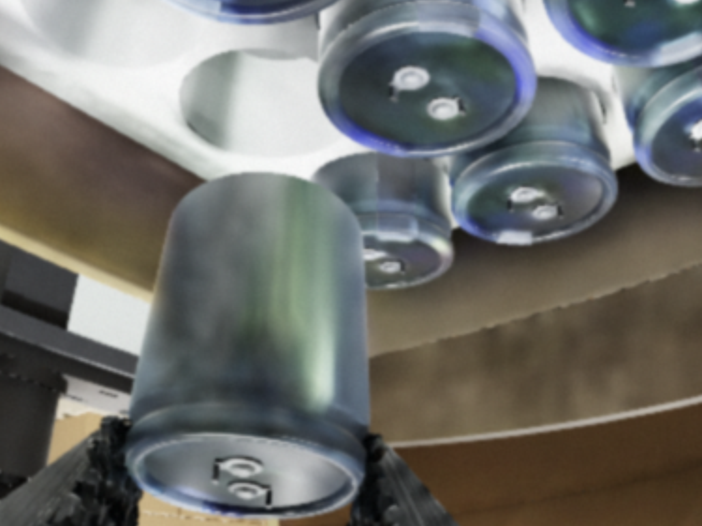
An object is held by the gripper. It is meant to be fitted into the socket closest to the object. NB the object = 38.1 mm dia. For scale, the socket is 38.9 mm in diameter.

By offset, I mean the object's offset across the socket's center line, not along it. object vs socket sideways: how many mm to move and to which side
3 mm, left

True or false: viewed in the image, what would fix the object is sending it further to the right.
False

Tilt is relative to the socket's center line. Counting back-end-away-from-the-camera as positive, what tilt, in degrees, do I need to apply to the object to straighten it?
15 degrees

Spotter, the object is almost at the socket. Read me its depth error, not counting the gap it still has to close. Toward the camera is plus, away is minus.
+2 mm

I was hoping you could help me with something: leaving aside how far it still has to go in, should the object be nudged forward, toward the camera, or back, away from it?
back
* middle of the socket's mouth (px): (264, 109)
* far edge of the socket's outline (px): (259, 158)
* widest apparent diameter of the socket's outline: 174 px
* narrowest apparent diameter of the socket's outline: 107 px
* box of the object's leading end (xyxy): [169, 167, 362, 298]
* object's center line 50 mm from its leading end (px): (243, 484)
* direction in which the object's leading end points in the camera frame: [0.05, -0.71, 0.71]
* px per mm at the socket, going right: 4.4
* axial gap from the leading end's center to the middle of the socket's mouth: 34 mm
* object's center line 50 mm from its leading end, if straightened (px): (239, 500)
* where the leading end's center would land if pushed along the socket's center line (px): (278, 105)
